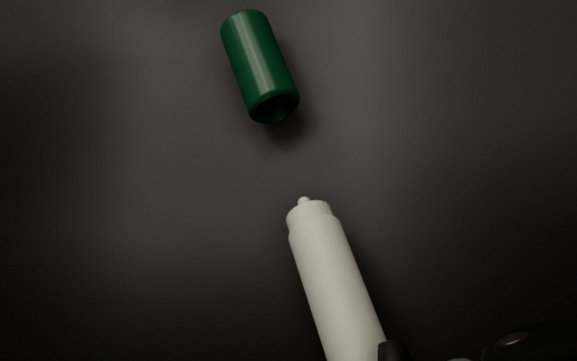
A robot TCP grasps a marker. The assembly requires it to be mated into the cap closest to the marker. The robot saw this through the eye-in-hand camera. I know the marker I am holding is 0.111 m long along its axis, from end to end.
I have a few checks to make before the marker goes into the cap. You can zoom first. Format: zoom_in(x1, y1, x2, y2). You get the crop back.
zoom_in(100, 11, 450, 361)
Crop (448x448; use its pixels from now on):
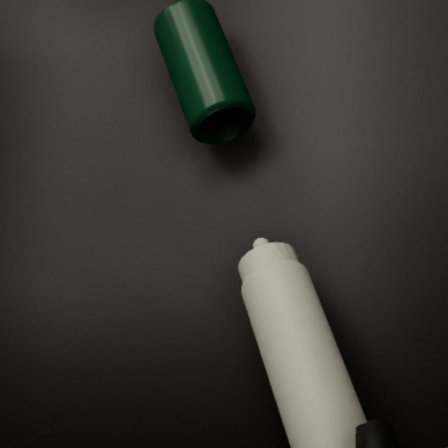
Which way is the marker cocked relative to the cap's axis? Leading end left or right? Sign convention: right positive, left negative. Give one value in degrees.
1
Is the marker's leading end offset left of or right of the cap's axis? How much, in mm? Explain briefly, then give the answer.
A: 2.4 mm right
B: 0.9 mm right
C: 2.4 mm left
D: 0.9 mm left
Leading end at (259, 239), cap at (224, 125)
Gap along the axis ≈ 35.3 mm
Pushed straight in, it lands at (216, 128)
Its miss has a component of 8.9 px left
Scale that way ≈ 3.66 px/mm
Offset = 8.9 / 3.66 = 2.4 mm
=> C
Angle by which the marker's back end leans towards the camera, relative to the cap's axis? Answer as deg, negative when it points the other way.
12
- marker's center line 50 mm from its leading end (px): (324, 421)
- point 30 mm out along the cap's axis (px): (261, 218)
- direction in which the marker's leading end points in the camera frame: [-0.26, -0.76, 0.60]
